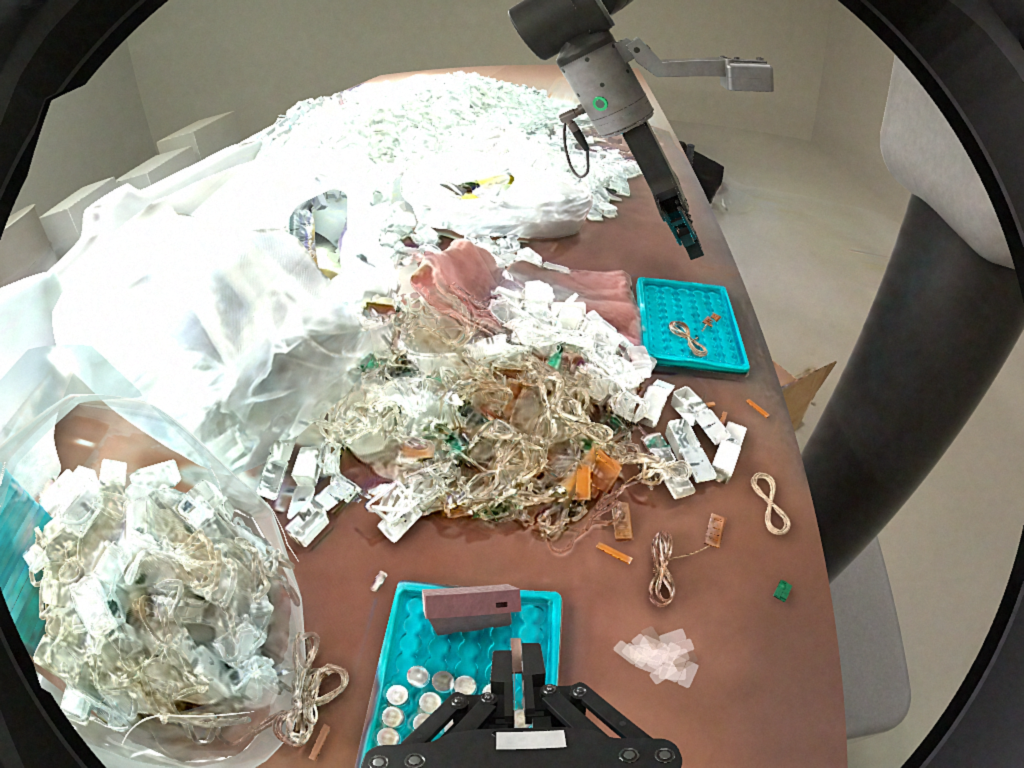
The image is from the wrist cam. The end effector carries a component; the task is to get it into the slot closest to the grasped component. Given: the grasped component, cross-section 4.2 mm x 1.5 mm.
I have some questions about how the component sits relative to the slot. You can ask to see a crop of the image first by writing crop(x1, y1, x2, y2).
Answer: crop(450, 570, 560, 680)
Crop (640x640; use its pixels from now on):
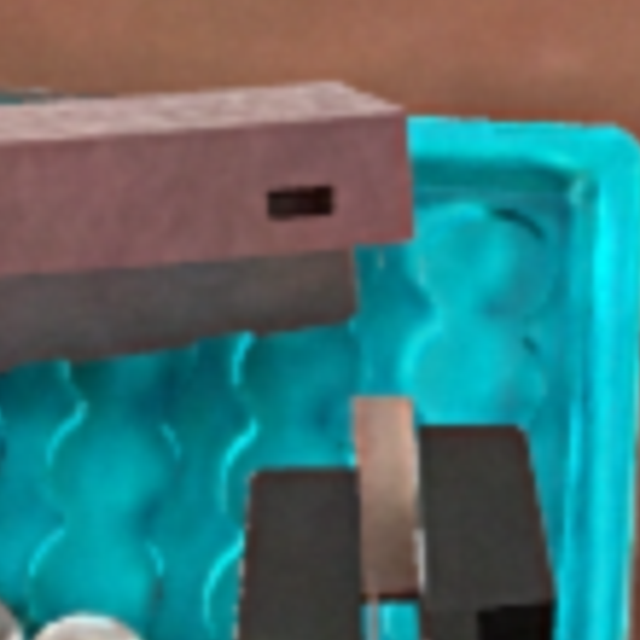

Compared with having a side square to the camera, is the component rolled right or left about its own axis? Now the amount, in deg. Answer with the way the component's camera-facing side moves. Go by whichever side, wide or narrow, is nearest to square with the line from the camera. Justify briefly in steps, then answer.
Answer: Across its leading end, its midline runs from (353, 403) to (411, 402)
Square to the camera, that would run from (353, 404) to (411, 401)
So it's rolled about 2° right
So: Right, 2 degrees

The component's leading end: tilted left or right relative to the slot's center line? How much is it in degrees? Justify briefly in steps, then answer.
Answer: Leading end at (382, 403)
20 mm back along its center line: (389, 582)
If it were straight, that would be at (449, 458)
The difference has a component of 50.4 px left
At about 14.95 px/mm, that's 50.4 / 14.95 = 3.4 mm
Its rear end leans asin(3.4 / 20) = 10° that way, so its leading end points right
So: Right, 10 degrees

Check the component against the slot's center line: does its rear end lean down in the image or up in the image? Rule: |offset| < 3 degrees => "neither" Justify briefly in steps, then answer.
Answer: Leading end at (382, 403)
20 mm back along its center line: (389, 582)
If it were straight, that would be at (449, 458)
The difference has a component of 129.3 px down in the image
At about 14.16 px/mm, that's 129.3 / 14.16 = 9.1 mm
Its rear end leans asin(9.1 / 20) = 27° that way, so its leading end points up in the image
So: Down

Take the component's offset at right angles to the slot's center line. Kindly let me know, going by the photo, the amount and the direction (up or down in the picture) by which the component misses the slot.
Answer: Down, 14.6 mm
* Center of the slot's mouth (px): (301, 202)
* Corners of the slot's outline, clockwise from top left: (266, 190), (333, 184), (335, 214), (268, 220)
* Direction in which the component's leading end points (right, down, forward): [-0.02, -0.16, 0.99]

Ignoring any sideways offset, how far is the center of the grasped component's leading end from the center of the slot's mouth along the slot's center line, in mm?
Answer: Unclear from nearly end-on: probably 0 to 10 mm. A side view would settle it.
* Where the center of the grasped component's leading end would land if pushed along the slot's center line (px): (369, 392)
